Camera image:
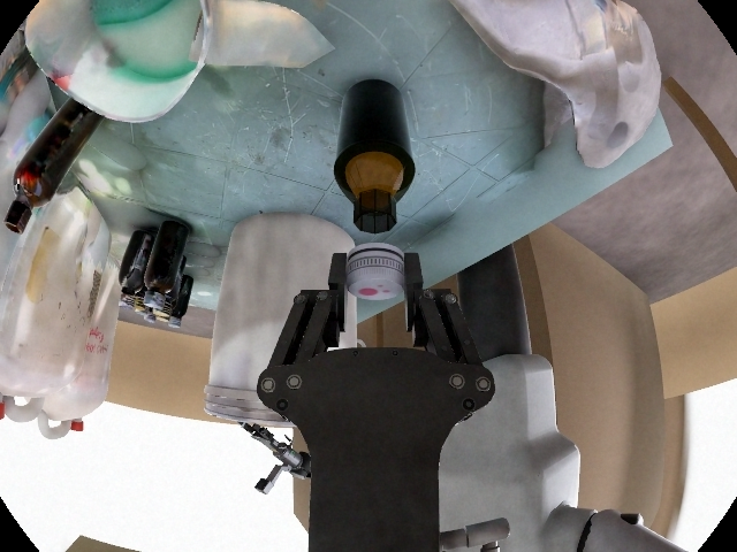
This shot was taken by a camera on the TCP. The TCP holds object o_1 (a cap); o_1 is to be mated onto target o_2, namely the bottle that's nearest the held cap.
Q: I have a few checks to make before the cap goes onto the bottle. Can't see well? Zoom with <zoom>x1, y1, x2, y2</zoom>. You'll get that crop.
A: <zoom>270, 140, 420, 290</zoom>
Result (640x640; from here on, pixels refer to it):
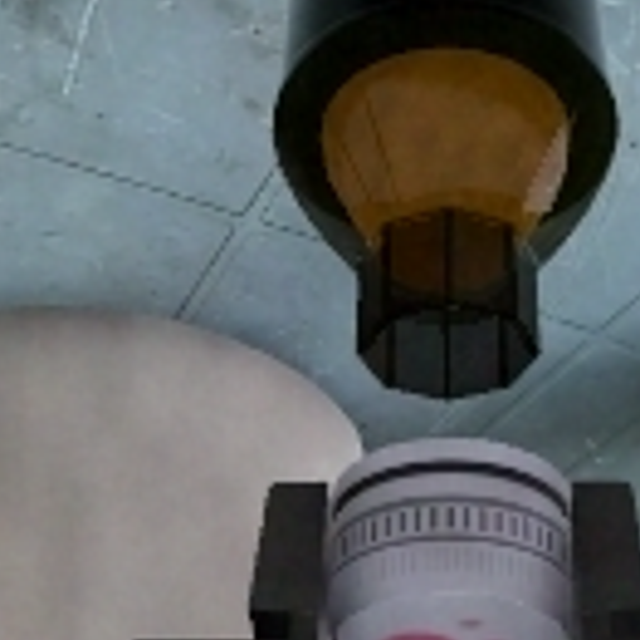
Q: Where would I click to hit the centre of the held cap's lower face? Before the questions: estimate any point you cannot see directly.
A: (450, 501)
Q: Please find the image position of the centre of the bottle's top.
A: (447, 352)
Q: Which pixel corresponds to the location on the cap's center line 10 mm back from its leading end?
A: (450, 575)
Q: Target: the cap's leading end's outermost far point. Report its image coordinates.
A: (451, 555)
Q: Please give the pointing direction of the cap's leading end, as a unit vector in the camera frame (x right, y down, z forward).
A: [0.01, -0.90, 0.43]
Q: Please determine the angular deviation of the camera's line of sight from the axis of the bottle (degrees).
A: 56°
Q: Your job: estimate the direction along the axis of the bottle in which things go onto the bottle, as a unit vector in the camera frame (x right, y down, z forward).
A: [0.00, -0.92, 0.39]
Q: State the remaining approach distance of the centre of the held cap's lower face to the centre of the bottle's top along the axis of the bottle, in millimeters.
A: 20.5 mm
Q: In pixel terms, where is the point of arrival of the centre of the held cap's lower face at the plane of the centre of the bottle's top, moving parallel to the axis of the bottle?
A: (449, 359)
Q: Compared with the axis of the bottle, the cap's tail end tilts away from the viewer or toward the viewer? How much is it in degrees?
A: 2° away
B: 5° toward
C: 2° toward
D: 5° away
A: C
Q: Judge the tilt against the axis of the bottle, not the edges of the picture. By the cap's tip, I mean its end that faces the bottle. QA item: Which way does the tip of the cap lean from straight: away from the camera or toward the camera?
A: The tip leans 2° away from the camera.
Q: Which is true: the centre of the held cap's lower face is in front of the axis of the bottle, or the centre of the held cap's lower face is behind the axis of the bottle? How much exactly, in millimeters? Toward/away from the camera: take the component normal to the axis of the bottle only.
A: behind, 1.7 mm
